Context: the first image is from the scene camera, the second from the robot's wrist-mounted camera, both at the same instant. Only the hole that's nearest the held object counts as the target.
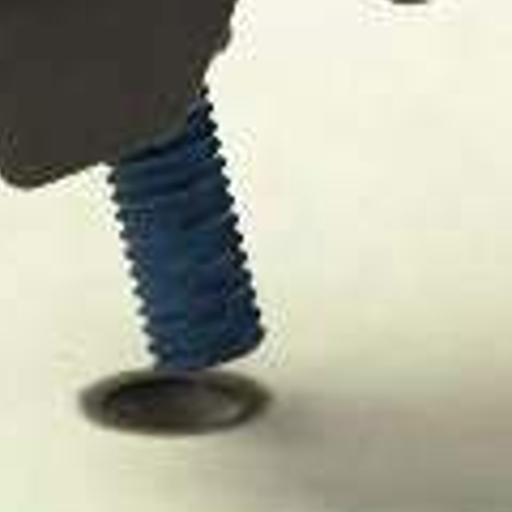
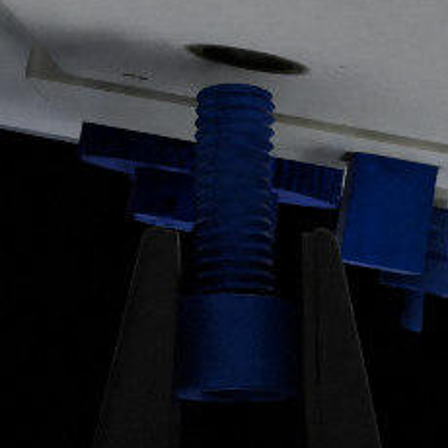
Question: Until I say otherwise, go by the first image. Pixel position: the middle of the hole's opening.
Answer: (173, 401)
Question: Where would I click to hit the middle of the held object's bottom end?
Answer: (209, 355)
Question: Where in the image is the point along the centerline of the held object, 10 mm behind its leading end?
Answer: (177, 210)
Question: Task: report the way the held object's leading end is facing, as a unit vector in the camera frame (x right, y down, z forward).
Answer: [0.22, 0.95, 0.20]
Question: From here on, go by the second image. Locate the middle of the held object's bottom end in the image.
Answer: (235, 95)
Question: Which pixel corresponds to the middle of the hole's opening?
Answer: (246, 59)
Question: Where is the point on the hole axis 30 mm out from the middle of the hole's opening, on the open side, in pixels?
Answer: (189, 378)
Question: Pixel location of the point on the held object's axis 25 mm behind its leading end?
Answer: (236, 360)
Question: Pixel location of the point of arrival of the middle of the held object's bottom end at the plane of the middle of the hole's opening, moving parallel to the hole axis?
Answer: (241, 62)
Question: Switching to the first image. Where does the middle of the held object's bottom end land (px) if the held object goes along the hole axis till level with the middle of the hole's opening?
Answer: (210, 402)
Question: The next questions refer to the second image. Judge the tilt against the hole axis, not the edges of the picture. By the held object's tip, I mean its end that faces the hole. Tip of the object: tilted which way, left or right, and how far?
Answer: 10° to the left
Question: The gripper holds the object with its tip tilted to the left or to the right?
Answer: The tip is tilted to the left.
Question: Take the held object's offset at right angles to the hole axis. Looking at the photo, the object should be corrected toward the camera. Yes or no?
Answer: Yes
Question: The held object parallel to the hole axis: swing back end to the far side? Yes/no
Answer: Yes
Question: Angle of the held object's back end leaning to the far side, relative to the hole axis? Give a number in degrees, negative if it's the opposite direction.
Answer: -11
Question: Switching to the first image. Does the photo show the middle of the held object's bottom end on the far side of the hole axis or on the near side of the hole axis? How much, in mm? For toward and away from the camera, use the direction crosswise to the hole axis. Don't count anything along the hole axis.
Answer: Near side, 0.2 mm
